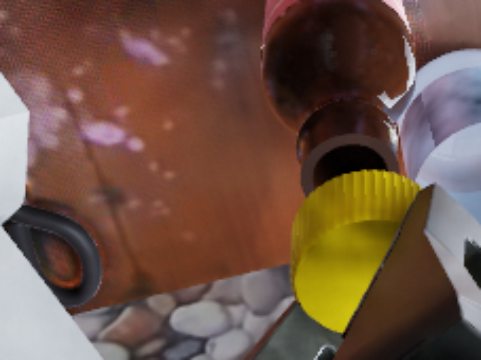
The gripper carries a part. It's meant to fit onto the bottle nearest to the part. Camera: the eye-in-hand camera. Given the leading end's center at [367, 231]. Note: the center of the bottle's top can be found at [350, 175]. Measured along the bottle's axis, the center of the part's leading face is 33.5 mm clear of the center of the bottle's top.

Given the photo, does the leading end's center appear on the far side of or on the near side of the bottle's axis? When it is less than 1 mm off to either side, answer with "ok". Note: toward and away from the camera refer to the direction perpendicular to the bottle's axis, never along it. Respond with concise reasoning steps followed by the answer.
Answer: Leading end at [367, 231], bottle at [350, 175]
Gap along the axis ≈ 33.5 mm
Pushed straight on, it lands at [356, 141]
Its miss has a component of 33.6 px to the near side
Scale that way ≈ 3.31 px/mm
Offset = 33.6 / 3.31 = 10.2 mm
=> Near side
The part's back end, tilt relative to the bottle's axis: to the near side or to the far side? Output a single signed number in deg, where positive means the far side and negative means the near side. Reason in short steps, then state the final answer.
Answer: If it were straight, the part would be seen about 40° from end-on
It's seen about 40° from end-on
Its back end leans 40 - 40 = 0°
=> 0
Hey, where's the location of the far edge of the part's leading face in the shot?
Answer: [373, 287]
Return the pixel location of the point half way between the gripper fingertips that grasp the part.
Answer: [385, 255]
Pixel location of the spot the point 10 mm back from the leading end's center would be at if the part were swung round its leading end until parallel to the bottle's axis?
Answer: [371, 265]
